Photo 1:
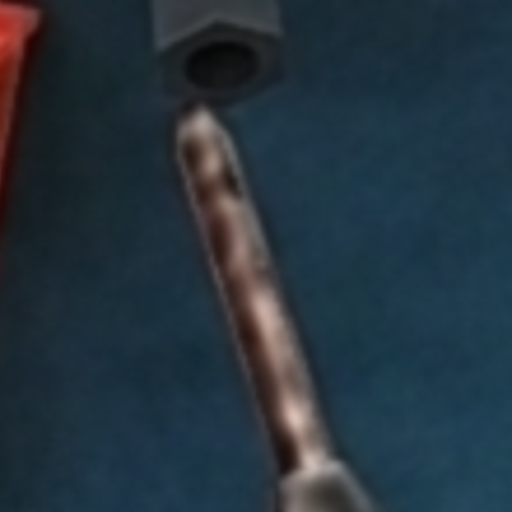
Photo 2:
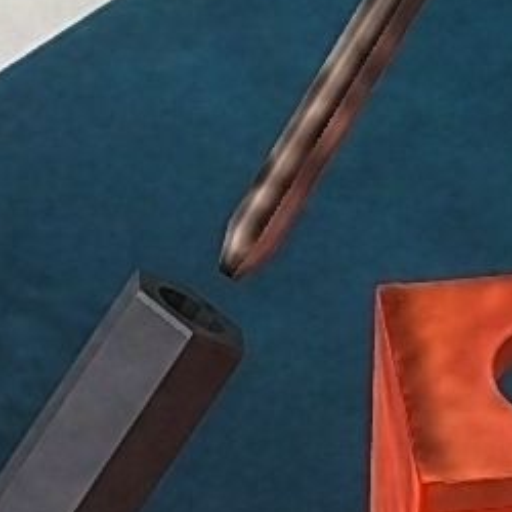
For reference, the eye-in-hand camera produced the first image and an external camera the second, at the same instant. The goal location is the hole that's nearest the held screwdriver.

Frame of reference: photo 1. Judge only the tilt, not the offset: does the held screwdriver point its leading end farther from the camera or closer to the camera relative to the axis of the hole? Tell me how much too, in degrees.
Closer, 5.0 degrees

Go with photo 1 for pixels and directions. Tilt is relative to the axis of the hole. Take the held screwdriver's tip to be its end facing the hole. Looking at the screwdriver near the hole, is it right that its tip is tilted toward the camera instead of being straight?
Yes

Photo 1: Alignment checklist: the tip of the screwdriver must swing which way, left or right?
right

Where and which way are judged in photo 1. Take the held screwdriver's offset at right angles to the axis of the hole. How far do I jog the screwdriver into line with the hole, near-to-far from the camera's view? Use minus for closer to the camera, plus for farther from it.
+1 mm

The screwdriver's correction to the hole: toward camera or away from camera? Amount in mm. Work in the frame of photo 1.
Away from camera, 1 mm.
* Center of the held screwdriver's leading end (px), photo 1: (191, 107)
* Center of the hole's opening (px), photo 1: (222, 66)
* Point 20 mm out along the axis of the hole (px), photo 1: (246, 262)
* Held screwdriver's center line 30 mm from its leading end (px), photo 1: (295, 429)
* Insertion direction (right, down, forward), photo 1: [-0.05, -0.79, 0.61]
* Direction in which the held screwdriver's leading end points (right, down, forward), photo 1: [-0.23, -0.81, 0.54]
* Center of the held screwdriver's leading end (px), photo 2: (227, 276)
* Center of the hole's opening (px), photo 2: (191, 310)
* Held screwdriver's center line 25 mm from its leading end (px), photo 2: (379, 24)
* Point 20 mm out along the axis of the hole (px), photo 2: (317, 121)
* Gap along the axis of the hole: 5 mm
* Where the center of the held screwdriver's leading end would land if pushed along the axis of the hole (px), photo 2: (195, 324)
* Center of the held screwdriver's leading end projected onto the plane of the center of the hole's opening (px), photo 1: (186, 60)

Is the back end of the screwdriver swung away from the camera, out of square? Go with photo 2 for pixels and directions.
Yes

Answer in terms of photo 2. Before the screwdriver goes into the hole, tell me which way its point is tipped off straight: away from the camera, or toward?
Toward
